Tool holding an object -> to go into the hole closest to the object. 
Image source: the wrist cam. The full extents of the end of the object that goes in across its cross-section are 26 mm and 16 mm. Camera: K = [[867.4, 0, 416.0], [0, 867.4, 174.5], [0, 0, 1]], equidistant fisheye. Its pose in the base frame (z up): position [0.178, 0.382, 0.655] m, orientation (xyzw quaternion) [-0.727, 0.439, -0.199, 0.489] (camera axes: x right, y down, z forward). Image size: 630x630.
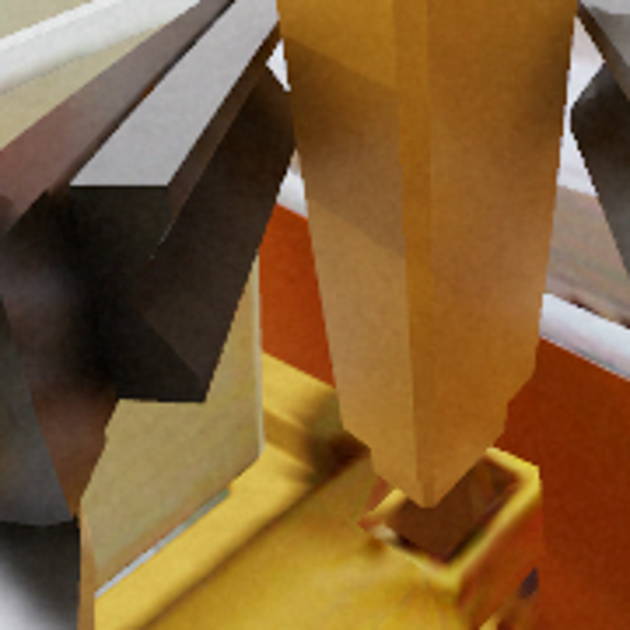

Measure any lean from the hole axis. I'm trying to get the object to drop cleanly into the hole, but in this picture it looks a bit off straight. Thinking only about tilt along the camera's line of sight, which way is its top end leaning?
Toward the camera

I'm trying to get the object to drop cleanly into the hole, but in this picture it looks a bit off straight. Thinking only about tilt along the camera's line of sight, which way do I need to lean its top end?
Away from the camera

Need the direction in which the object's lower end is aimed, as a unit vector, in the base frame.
[0.17, 0.24, -0.96]

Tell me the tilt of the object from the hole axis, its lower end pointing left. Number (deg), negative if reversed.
5

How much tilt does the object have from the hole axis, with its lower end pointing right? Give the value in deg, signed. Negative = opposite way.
-5

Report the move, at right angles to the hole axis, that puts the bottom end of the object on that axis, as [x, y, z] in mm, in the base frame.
[-0.4, -0.1, 0.0]

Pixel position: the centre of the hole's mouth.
(448, 499)

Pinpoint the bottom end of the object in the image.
(439, 446)

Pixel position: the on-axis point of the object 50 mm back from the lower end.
(438, 290)

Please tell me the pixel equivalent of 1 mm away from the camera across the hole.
3.4

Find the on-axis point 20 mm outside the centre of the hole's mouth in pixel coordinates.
(437, 434)

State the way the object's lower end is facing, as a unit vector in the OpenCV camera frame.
[0.02, 0.74, 0.67]

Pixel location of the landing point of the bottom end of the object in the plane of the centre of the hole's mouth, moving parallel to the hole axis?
(449, 498)
